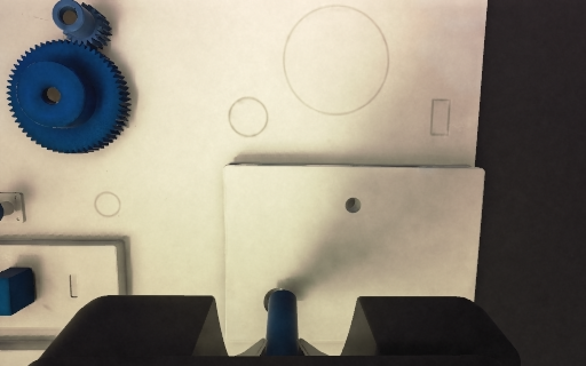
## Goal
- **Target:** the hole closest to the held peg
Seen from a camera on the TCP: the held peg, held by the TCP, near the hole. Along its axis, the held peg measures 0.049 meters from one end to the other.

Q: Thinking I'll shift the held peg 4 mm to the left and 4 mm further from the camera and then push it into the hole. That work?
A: Not yet. Swing the held peg's back end 14 deg nearer to the camera, pivoting on its leading end. Then make that move, and push it straight in.

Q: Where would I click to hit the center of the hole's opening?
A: (276, 302)

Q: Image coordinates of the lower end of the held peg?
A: (282, 300)

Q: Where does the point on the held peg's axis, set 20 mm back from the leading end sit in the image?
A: (282, 327)

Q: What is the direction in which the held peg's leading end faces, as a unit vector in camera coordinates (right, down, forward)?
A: [-0.02, -0.33, 0.94]

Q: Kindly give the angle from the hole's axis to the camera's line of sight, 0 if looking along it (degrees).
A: 27

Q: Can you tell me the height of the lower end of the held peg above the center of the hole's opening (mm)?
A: 5

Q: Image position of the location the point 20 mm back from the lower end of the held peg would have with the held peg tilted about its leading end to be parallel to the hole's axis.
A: (282, 319)

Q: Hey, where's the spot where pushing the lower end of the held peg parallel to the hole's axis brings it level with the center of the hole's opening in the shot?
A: (282, 295)
